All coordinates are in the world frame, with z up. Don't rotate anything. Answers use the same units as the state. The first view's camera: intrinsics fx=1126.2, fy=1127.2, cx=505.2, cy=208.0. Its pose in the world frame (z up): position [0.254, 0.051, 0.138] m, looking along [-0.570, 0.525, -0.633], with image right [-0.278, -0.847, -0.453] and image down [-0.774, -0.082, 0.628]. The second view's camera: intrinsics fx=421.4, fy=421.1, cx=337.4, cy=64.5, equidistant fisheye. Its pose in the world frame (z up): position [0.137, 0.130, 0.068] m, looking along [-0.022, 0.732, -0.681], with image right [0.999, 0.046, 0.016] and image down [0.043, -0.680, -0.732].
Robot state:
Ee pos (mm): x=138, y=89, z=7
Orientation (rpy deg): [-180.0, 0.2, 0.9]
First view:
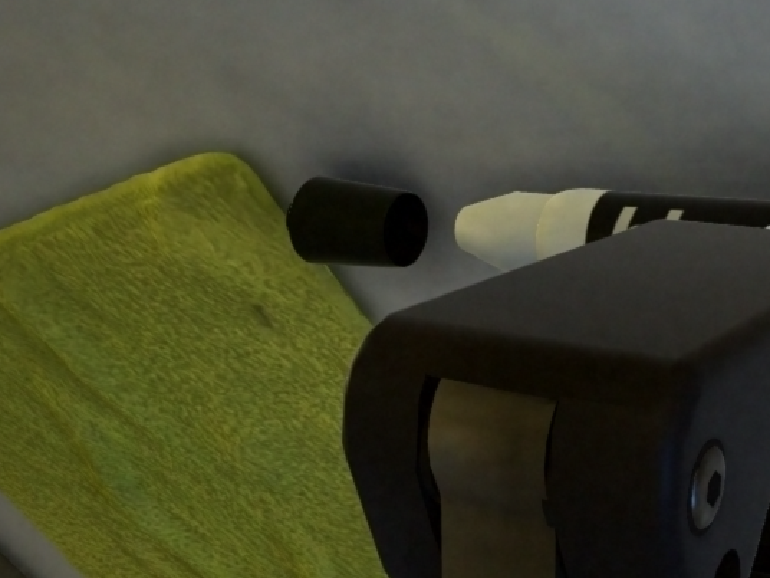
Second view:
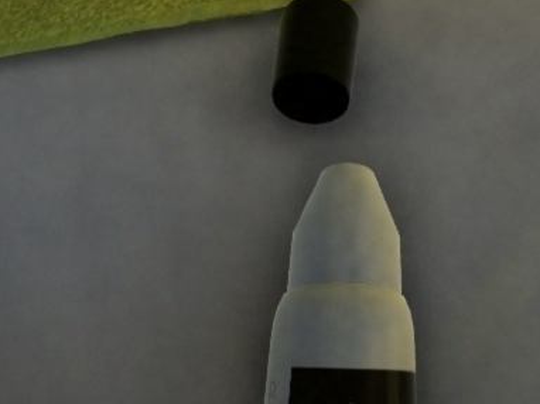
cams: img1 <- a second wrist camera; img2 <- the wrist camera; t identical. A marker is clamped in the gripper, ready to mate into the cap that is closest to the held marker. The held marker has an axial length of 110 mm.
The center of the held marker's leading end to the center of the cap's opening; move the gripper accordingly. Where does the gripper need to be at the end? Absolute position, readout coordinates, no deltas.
x=131, y=110, z=2
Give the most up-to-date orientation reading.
[-180.0, 0.2, 0.9]
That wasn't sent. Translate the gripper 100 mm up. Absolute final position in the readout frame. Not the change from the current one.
x=138, y=89, z=107
